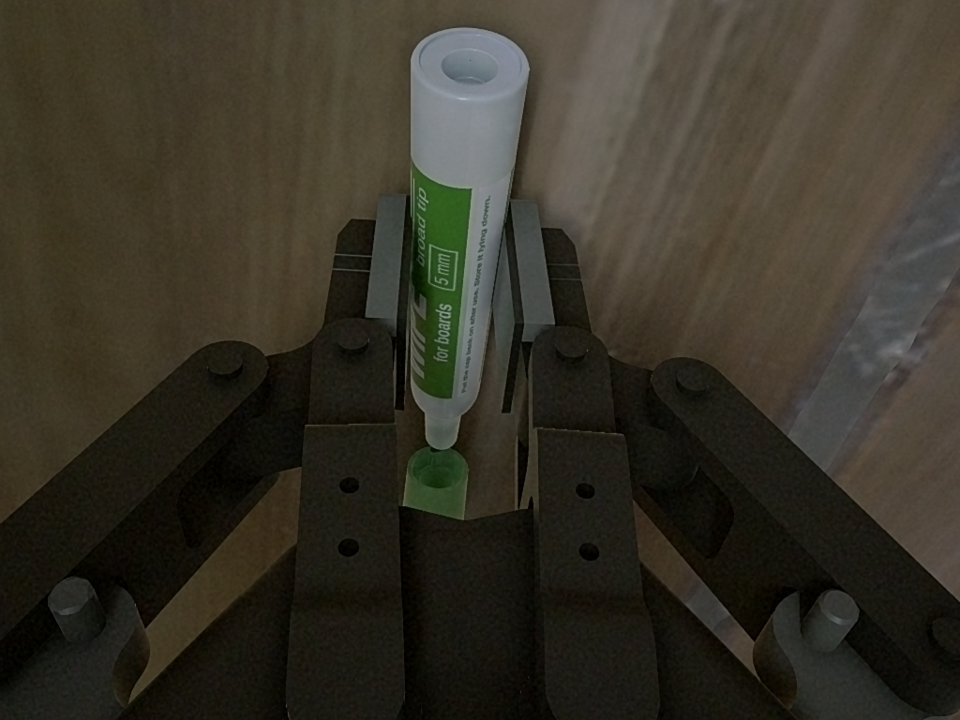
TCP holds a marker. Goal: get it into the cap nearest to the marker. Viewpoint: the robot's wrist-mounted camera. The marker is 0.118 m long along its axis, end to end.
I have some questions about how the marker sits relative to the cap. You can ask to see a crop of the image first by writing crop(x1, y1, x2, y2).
crop(320, 340, 530, 550)
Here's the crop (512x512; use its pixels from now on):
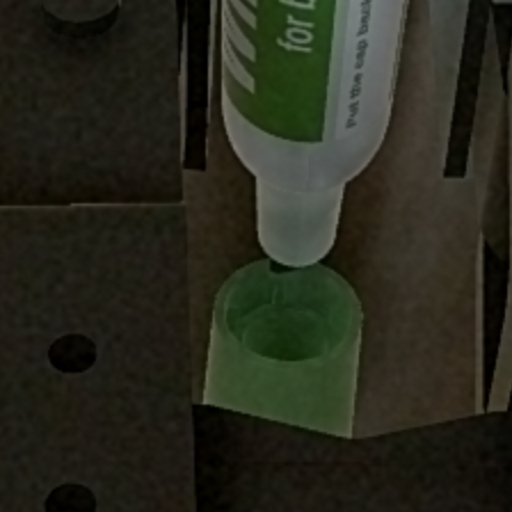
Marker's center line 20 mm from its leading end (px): (292, 166)
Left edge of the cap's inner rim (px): (224, 305)
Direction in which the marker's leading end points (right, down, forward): [-0.08, 0.59, 0.80]
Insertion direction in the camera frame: [-0.10, 0.74, 0.67]
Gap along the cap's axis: 0.5 mm
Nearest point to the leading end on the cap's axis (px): (288, 307)
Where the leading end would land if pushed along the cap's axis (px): (285, 272)
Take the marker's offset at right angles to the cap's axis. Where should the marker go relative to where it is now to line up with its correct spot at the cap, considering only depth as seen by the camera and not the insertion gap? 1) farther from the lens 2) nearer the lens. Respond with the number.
2
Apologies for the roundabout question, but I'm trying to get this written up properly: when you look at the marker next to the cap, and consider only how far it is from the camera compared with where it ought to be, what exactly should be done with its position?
Move it closer to the camera
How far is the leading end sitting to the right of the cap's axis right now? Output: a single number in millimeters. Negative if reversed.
-0.8
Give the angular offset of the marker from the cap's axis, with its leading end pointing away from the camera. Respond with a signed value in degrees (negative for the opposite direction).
12
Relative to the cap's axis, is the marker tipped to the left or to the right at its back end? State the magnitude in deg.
1° left
